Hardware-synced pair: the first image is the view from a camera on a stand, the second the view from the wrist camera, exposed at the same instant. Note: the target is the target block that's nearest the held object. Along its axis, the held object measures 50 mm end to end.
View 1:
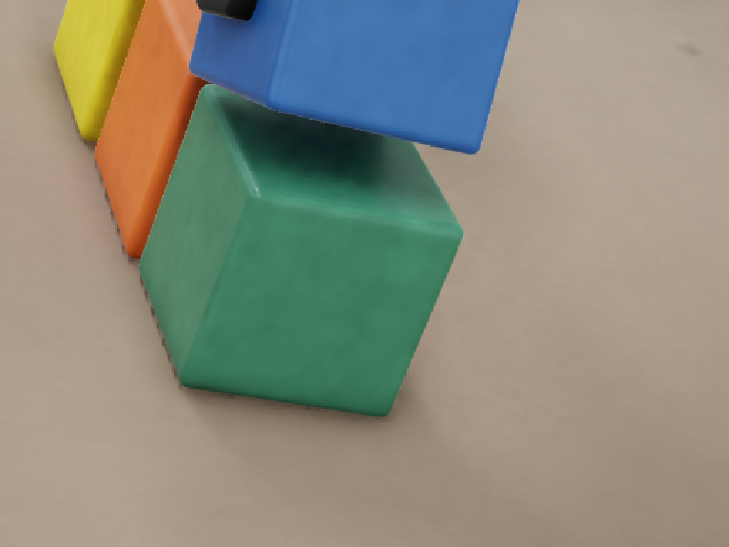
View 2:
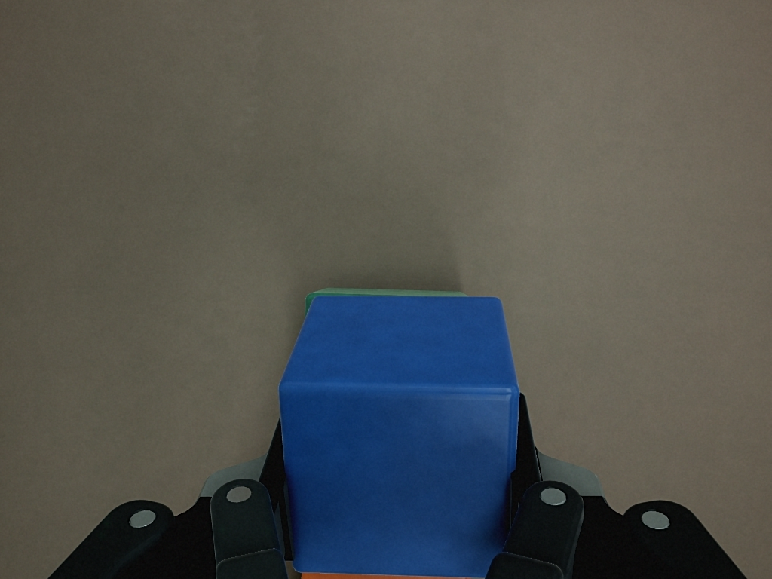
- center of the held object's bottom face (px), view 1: (329, 114)
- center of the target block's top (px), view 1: (333, 153)
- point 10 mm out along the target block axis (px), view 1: (348, 114)
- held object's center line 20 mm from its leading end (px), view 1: (353, 23)
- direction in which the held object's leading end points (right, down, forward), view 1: [-0.25, 0.96, 0.12]
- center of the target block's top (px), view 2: (388, 381)
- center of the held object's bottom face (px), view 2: (407, 377)
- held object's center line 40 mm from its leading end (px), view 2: (400, 462)
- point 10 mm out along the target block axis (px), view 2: (387, 387)
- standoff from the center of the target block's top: 10.2 mm
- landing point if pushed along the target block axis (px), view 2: (407, 372)
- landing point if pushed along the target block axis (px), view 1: (313, 156)

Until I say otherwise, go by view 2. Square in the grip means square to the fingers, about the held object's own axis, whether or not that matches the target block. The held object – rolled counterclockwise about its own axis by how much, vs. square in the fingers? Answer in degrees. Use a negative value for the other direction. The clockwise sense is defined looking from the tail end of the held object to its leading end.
-1

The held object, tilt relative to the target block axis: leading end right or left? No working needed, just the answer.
right

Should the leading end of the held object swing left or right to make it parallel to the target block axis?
left

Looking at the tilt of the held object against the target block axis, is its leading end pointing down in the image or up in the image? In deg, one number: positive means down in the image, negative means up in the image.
-20

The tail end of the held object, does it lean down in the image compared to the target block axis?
yes

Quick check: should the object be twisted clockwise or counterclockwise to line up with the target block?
clockwise

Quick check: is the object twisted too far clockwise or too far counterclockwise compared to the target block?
counterclockwise

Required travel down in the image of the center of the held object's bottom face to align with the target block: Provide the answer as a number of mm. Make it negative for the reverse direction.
2.7
